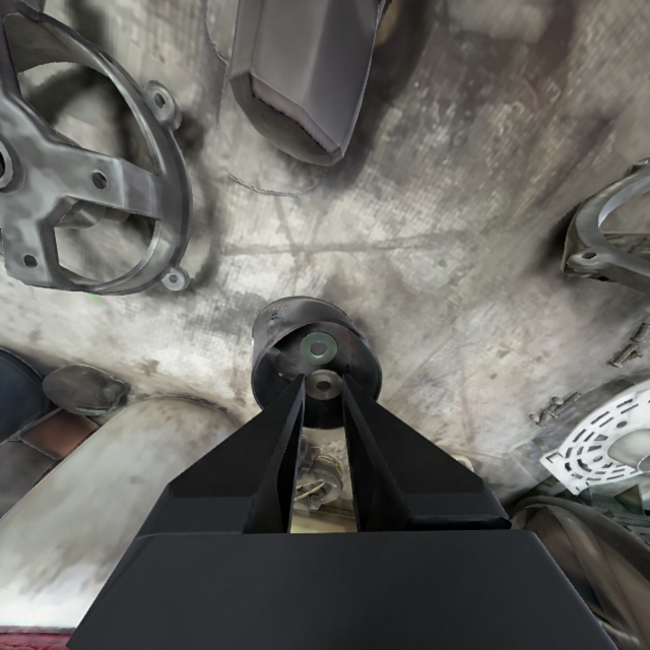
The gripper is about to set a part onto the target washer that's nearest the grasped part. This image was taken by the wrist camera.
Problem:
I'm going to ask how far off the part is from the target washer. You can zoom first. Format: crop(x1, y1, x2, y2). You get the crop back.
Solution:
crop(260, 290, 370, 400)
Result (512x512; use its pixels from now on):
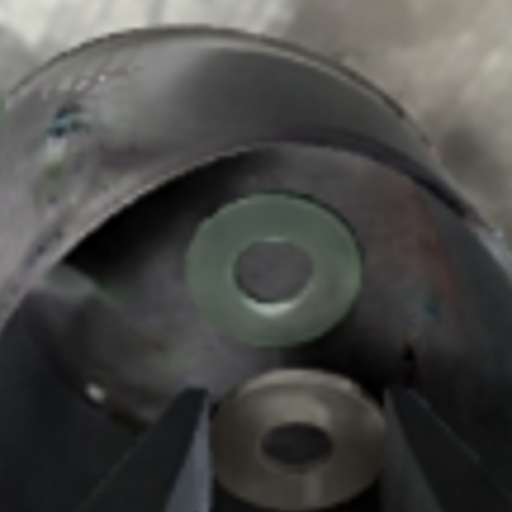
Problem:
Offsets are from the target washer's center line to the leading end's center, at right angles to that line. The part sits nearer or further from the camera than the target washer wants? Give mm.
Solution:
Further, 9.6 mm.
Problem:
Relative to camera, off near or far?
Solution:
Far
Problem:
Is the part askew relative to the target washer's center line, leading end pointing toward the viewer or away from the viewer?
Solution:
Toward
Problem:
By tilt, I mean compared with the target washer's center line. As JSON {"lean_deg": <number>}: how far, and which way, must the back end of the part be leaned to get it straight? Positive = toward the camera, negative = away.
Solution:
{"lean_deg": 5}
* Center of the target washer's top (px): x=275, y=274
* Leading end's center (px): x=296, y=437
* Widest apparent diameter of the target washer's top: 180 px
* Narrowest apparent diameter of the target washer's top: 153 px
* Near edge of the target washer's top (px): x=273, y=193
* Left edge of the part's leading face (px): x=203, y=438
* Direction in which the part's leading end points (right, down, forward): [-0.02, -0.51, 0.86]
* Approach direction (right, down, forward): [-0.03, -0.42, 0.90]
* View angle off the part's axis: 48 degrees
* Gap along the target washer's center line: 23.5 mm
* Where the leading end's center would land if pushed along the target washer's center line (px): x=292, y=327
